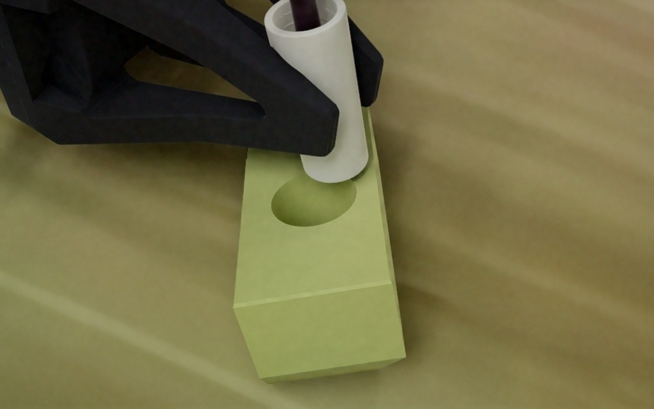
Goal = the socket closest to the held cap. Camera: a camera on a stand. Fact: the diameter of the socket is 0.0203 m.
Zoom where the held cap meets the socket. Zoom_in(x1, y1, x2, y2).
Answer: zoom_in(190, 0, 530, 340)
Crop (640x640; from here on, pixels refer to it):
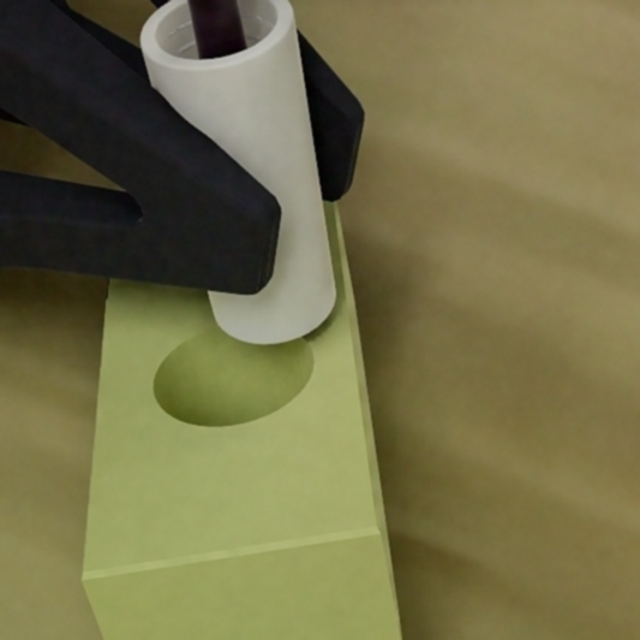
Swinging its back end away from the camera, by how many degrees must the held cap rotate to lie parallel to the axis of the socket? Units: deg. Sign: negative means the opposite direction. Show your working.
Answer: If it were straight, the held cap would be seen about 55° from end-on
It's seen about 49° from end-on
Its back end leans 55 - 49 = 6° closer to the camera, so its leading end points farther from the camera
Final answer: +6
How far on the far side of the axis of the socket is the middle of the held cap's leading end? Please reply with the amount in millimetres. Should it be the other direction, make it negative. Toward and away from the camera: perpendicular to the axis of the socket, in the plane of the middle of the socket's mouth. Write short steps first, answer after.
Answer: Leading end at [274, 302], socket at [233, 372]
Gap along the axis ≈ 2.8 mm
Pushed straight in, it lands at [278, 320]
Its miss has a component of 40.2 px farther from the camera
Scale that way ≈ 4.73 px/mm
Offset = 40.2 / 4.73 = 8.5 mm
Final answer: +8.5
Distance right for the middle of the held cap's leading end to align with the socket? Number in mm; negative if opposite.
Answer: -7.1
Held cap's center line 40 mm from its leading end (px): [217, 29]
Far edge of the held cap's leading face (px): [265, 264]
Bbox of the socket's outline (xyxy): [153, 321, 314, 426]
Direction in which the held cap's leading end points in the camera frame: [0.16, 0.70, 0.69]
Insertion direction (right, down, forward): [0.19, 0.76, 0.62]
